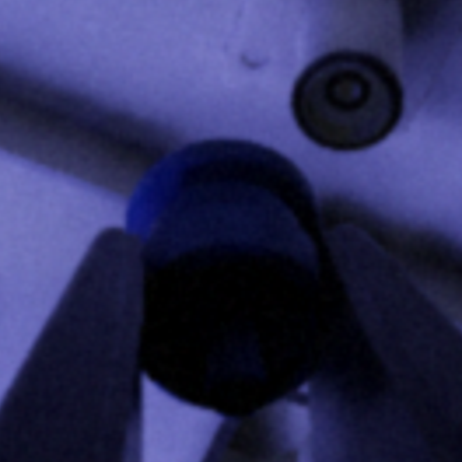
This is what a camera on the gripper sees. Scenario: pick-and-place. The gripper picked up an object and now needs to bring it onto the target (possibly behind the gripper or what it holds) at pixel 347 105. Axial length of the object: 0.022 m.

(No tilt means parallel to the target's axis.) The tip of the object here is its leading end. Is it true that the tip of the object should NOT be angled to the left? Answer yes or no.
yes
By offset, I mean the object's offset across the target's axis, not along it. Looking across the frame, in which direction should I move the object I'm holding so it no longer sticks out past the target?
To the right.
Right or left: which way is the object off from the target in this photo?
It's off to the left.
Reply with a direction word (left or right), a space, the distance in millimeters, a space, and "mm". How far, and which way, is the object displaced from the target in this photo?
left 8.1 mm
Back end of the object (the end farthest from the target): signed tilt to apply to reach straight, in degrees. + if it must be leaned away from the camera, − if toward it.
4°
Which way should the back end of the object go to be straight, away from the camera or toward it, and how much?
Away from the camera, 4 degrees.
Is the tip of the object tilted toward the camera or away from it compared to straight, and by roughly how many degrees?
Away from the camera, 4°
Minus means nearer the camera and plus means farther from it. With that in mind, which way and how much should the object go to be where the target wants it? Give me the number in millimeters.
-7.8 mm
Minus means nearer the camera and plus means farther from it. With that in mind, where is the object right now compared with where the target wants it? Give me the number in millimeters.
+7.8 mm
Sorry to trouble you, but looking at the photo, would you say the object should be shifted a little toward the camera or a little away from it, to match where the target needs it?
toward
